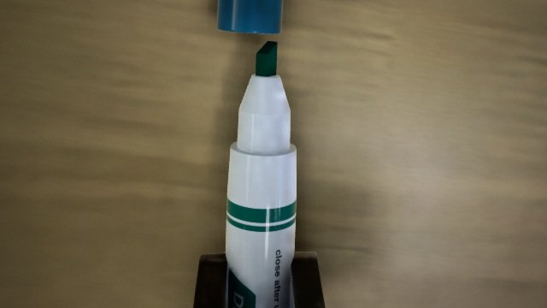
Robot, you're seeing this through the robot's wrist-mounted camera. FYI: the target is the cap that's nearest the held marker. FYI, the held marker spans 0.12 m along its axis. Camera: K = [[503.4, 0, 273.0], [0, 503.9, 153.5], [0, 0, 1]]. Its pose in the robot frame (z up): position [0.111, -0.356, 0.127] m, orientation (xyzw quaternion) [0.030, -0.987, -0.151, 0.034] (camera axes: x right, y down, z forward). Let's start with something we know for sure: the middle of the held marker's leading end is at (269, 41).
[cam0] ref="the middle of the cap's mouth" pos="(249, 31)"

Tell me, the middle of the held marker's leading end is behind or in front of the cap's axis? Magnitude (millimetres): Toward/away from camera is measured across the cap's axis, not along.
Hard to tell from this view: probably between 11.0 mm in front and 6.0 mm behind. I'd look again from closer, or from another side.
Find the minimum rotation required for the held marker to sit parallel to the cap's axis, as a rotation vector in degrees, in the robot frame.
[0, 0, -2]
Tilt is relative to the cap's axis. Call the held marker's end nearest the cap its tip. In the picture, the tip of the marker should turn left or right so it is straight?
right
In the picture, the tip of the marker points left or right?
left
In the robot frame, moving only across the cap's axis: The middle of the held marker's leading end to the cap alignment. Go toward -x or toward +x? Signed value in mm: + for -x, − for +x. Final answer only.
-4.7
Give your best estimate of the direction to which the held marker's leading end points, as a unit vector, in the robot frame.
[0.03, -1.00, -0.02]
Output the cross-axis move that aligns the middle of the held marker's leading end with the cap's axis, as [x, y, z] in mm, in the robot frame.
[4.7, 0.0, -2.0]
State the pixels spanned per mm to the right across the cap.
4.4
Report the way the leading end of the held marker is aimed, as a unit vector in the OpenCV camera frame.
[0.04, -0.96, -0.28]
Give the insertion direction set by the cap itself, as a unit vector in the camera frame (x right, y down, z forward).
[0.07, -0.96, -0.28]
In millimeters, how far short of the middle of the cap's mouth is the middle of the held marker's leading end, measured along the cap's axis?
1.8 mm
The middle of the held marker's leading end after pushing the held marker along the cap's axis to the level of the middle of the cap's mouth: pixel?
(269, 33)
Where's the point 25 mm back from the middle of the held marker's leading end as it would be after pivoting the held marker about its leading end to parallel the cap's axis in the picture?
(262, 147)
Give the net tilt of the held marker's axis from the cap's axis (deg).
2°
